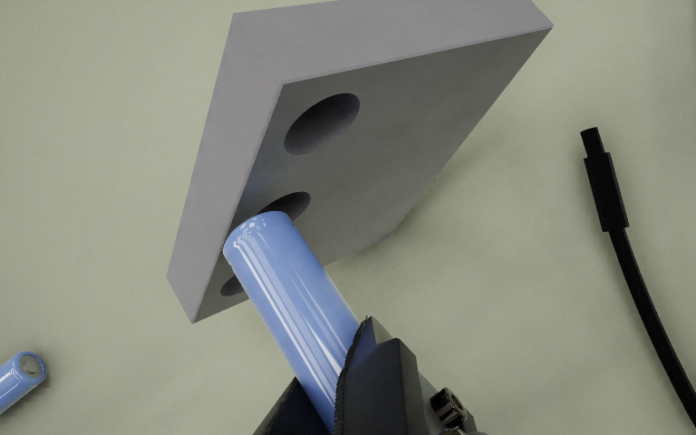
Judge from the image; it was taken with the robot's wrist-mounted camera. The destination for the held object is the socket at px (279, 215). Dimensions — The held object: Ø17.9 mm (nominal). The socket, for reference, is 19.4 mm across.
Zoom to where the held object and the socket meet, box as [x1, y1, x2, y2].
[100, 110, 410, 420]
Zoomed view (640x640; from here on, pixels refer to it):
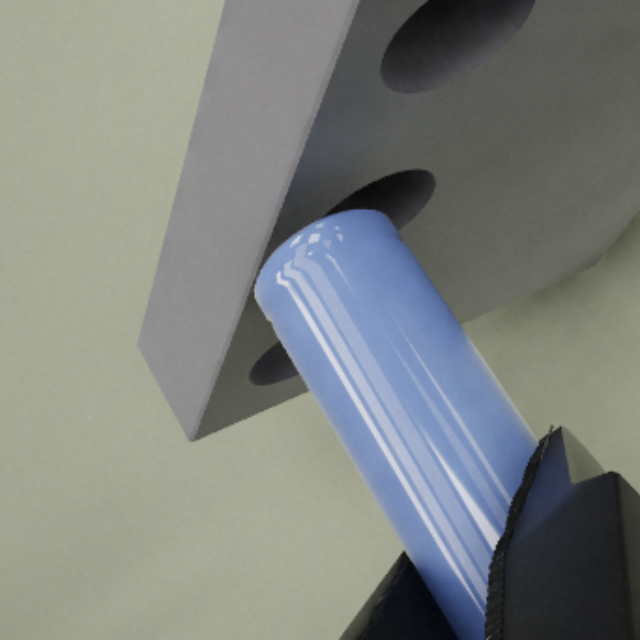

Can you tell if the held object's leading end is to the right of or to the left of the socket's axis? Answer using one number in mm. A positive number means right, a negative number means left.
-8
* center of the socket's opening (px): [370, 217]

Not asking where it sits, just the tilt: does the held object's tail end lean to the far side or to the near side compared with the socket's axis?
near side

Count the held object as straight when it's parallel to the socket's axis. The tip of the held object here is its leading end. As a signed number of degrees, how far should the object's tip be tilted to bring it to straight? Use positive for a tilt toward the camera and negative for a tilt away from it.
+4°

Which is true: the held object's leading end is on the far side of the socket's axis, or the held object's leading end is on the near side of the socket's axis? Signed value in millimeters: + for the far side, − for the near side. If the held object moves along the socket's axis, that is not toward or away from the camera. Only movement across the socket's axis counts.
-13

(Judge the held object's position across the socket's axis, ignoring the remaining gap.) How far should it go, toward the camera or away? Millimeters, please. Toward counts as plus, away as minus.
-13 mm
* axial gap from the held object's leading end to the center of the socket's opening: 6 mm
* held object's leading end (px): [320, 254]
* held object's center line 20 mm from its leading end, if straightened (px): [408, 396]
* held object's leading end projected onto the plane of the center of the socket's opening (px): [296, 215]
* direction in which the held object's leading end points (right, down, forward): [-0.54, -0.76, 0.37]
